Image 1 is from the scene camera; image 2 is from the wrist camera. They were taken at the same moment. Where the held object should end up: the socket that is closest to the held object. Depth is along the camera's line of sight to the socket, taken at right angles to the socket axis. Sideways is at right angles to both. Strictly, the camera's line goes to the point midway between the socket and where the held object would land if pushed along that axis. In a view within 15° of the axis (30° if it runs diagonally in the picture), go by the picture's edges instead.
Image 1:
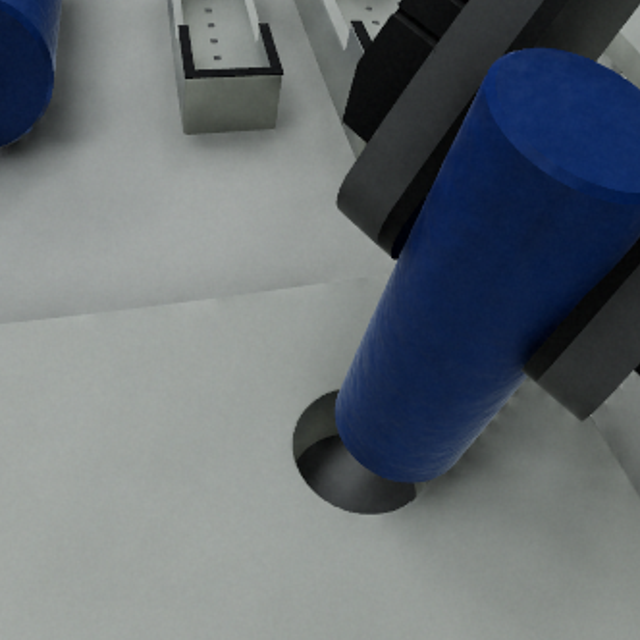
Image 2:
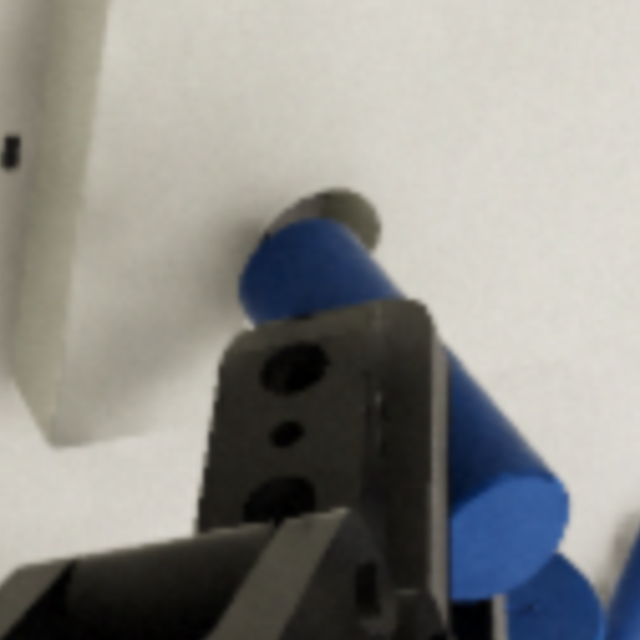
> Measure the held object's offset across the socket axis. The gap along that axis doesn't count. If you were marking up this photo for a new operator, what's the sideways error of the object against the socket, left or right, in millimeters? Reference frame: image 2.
Left, 3.5 mm

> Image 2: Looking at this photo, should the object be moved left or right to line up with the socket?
It should be moved right.

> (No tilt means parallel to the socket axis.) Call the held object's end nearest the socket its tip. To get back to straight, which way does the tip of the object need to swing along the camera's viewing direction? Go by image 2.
Toward the camera

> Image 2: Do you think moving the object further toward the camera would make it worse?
Yes

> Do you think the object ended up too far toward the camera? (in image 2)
Yes
